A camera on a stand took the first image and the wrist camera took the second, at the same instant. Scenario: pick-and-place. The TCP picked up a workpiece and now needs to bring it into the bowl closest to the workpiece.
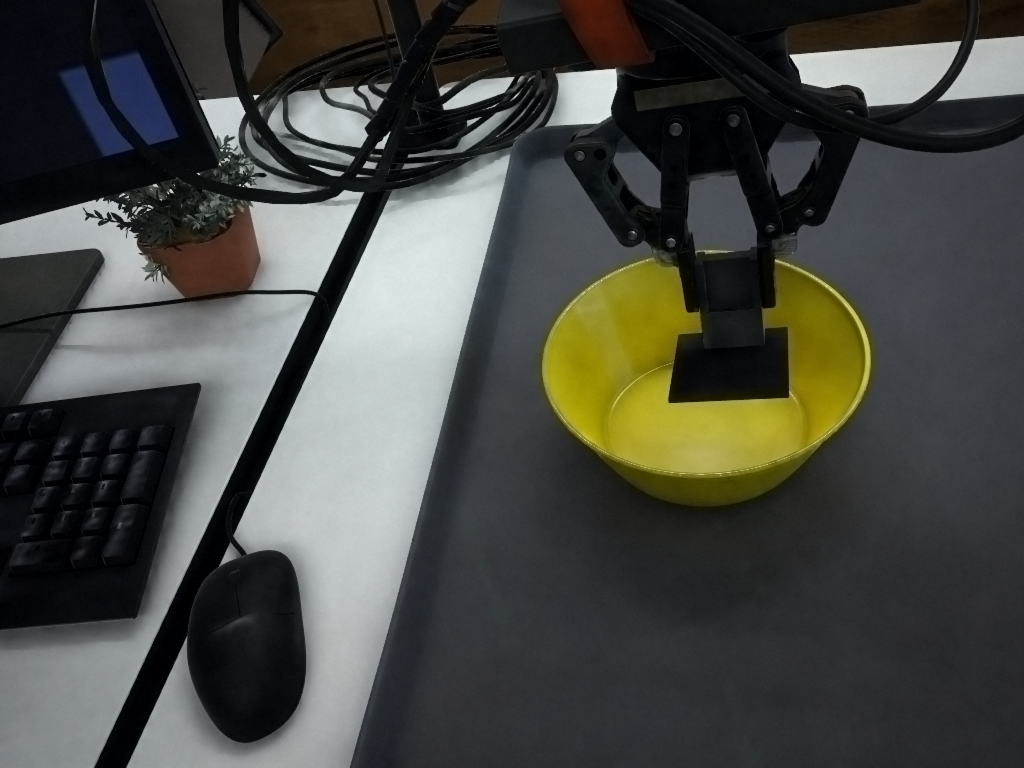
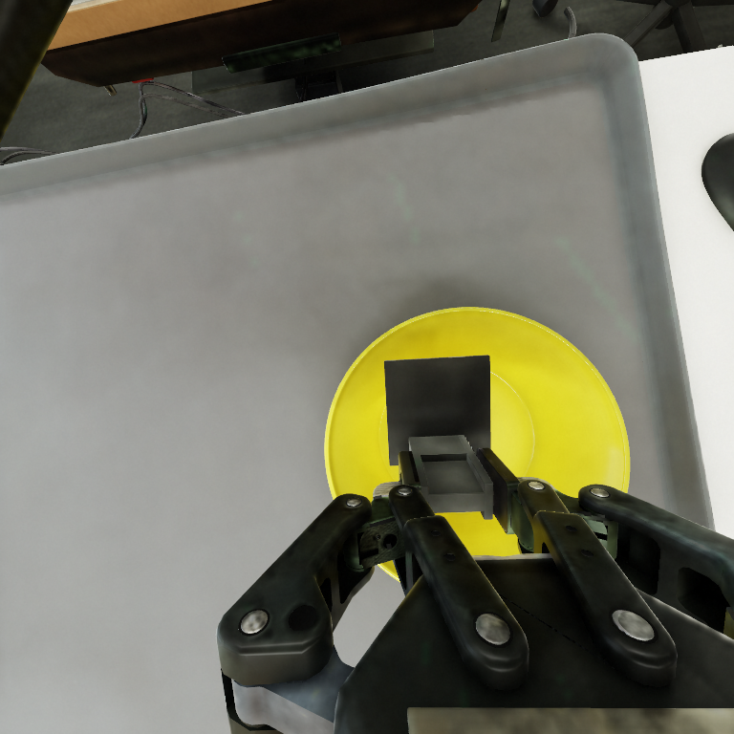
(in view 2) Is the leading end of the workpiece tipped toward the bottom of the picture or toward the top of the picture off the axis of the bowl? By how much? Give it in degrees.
16.0 deg up
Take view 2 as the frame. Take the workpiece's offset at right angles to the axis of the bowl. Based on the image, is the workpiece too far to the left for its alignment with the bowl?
Yes
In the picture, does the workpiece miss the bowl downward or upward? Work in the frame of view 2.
It misses upward in the picture.
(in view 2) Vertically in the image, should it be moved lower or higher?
Lower
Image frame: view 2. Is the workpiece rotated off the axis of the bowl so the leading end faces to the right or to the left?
left
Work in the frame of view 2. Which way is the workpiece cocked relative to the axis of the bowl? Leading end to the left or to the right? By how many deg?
5.9 deg left
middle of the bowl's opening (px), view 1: [699, 349]
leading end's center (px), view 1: [730, 370]
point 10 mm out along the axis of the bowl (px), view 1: [699, 336]
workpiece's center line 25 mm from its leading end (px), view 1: [726, 327]
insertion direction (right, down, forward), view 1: [0.18, 0.69, 0.70]
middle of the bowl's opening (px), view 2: [467, 453]
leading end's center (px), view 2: [436, 409]
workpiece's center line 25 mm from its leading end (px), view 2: [445, 426]
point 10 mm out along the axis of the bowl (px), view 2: [470, 456]
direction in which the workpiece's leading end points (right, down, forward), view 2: [0.03, -0.22, 0.98]
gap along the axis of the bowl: 11.8 mm
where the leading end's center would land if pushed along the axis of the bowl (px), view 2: [435, 407]
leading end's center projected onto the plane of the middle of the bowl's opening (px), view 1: [730, 386]
